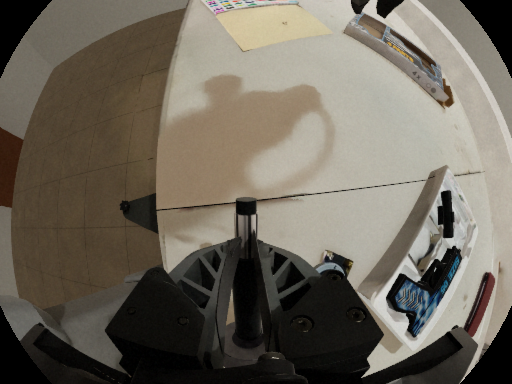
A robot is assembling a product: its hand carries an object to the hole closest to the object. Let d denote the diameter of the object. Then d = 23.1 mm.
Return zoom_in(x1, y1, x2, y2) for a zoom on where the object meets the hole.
zoom_in(160, 224, 320, 384)
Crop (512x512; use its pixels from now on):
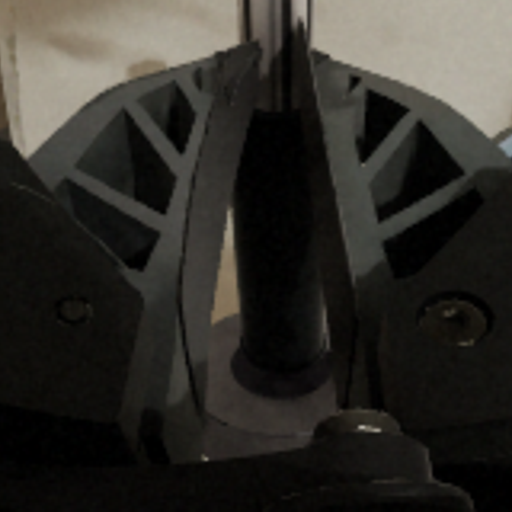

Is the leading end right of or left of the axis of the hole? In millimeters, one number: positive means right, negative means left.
0.7

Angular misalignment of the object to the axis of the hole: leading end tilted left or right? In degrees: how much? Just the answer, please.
Left, 1 degree

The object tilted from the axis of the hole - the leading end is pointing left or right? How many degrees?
Left, 1 degree

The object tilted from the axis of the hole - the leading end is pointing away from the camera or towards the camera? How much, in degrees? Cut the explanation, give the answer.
Away, 7 degrees

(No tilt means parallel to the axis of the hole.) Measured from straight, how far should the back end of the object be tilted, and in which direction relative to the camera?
7°, away from the camera

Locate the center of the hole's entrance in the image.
(281, 363)

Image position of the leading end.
(283, 342)

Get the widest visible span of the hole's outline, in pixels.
103 px

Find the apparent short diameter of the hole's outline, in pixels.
67 px

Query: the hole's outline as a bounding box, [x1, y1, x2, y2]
[230, 331, 333, 399]

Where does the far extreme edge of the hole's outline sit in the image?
(280, 331)

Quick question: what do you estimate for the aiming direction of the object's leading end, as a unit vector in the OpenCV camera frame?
[0.00, 0.98, 0.18]

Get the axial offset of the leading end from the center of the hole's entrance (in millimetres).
8.0 mm

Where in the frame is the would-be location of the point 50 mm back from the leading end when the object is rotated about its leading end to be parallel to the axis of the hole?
(277, 194)

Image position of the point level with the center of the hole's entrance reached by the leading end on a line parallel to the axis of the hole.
(284, 361)
